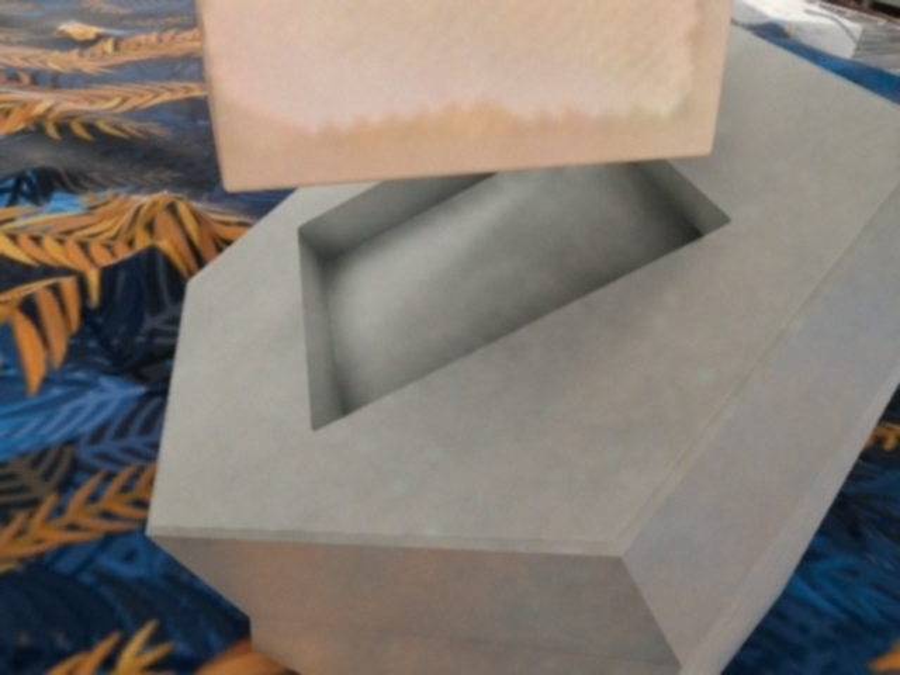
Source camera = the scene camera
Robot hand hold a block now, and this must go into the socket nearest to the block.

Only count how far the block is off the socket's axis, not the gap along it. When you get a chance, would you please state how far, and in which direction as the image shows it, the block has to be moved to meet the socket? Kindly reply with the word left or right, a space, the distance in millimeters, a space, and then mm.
left 1 mm
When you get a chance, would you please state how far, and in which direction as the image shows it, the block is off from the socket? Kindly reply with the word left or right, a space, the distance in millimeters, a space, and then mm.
right 1 mm
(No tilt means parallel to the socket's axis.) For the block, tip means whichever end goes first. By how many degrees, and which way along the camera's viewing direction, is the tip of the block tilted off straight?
11° toward the camera
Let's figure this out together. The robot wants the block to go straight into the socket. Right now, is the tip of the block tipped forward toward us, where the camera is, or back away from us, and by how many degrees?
Forward toward us, 11 degrees.
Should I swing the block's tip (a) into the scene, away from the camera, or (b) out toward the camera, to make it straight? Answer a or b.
a
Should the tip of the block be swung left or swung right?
It should be swung right.
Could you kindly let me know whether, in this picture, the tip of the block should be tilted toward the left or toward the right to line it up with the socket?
The tip should be tilted toward the right.
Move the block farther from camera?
No
